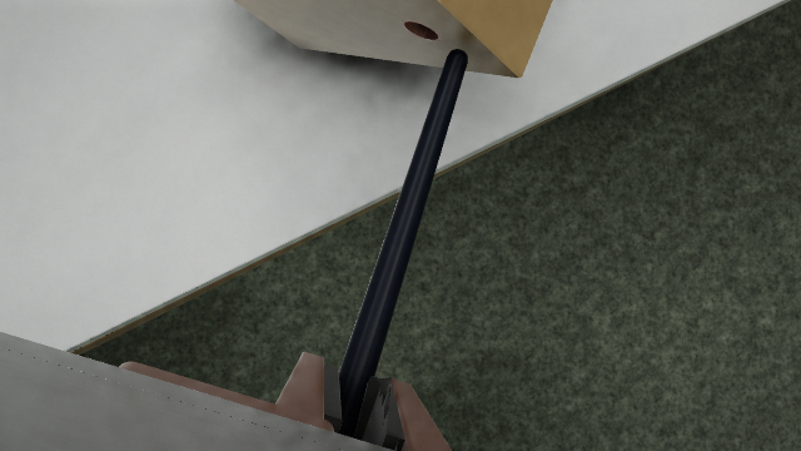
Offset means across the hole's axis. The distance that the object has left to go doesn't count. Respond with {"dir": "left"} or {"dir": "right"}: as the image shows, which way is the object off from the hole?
{"dir": "right"}
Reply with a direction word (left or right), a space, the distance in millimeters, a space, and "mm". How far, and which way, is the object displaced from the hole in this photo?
right 9 mm
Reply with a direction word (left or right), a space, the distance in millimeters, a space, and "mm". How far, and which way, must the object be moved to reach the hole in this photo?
left 9 mm
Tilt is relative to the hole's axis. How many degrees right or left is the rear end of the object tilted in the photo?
5° right.
